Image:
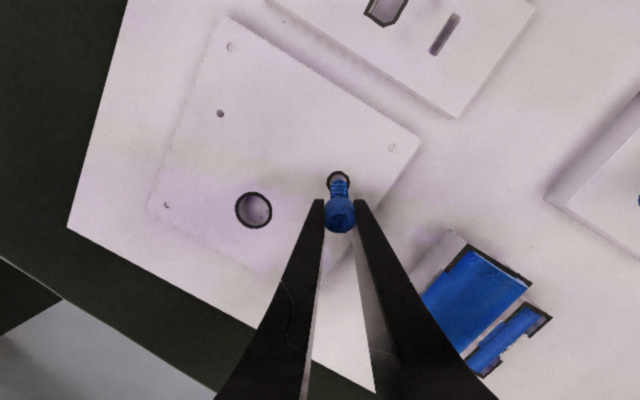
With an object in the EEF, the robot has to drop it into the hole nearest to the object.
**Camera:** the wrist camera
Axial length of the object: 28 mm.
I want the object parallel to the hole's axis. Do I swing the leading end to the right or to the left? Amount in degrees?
1 deg right
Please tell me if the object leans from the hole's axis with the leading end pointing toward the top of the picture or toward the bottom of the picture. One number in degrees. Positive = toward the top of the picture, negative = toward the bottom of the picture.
17
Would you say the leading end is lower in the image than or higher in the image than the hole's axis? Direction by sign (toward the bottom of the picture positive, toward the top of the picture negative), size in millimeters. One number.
0
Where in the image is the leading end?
[338, 186]
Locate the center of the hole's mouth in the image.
[338, 183]
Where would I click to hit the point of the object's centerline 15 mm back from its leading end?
[339, 202]
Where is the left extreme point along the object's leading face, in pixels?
[330, 186]
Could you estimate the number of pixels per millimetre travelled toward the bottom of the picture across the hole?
1.9
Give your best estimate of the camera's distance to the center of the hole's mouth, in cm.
11.9 cm
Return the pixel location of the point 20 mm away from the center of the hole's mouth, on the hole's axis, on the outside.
[338, 191]
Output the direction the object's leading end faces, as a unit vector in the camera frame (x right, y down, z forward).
[0.06, -0.53, 0.85]
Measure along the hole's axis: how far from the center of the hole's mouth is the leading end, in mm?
Can't tell exactly from nearly end-on: about 1 to 14 mm. A look from the side would help.
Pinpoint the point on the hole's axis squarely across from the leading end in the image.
[338, 186]
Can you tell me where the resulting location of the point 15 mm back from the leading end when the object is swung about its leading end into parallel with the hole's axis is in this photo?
[338, 193]
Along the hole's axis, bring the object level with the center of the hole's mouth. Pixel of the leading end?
[338, 183]
